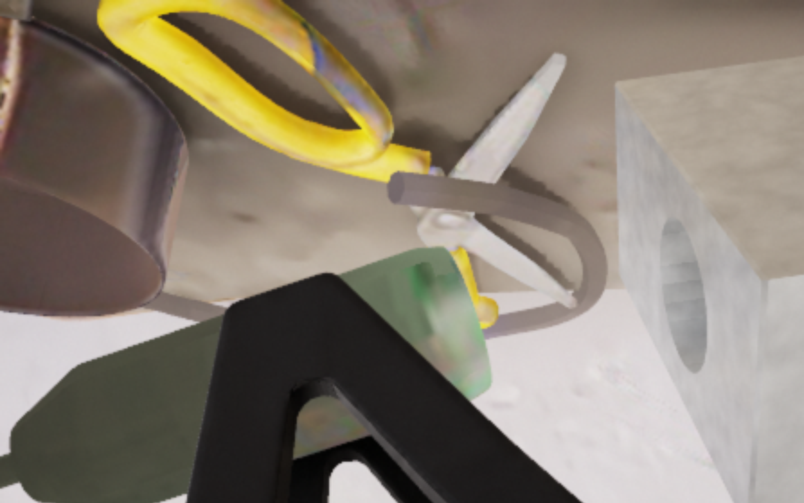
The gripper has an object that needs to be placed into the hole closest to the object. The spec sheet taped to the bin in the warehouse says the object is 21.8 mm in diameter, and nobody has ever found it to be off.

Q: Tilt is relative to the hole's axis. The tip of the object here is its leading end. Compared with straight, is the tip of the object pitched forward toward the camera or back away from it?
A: The tip is pitched back away from the camera.
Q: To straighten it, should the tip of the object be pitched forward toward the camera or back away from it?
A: The tip should be pitched forward toward the camera.
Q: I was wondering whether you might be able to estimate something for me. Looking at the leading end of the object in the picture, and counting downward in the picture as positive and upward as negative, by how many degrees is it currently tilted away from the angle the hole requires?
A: -10°
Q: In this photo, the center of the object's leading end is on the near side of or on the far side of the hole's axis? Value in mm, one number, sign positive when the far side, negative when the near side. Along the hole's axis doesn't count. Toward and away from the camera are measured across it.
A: -14
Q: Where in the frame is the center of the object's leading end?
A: (468, 316)
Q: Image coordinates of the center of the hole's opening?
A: (682, 295)
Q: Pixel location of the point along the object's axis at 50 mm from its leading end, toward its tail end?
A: (99, 439)
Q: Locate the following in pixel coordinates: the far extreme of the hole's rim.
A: (663, 297)
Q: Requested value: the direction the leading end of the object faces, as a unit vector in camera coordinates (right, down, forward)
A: [0.94, -0.31, 0.13]
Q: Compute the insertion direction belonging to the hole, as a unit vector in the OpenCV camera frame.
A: [0.99, -0.14, 0.04]
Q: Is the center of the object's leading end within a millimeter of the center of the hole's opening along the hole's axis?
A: no
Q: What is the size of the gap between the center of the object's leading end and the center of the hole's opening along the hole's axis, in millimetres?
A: 33 mm
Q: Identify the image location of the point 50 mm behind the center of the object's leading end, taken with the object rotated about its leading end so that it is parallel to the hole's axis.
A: (94, 370)
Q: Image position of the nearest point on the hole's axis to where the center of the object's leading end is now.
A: (465, 326)
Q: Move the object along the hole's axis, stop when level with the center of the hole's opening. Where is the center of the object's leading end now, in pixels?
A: (706, 282)
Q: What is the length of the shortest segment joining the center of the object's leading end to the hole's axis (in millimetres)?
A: 14 mm
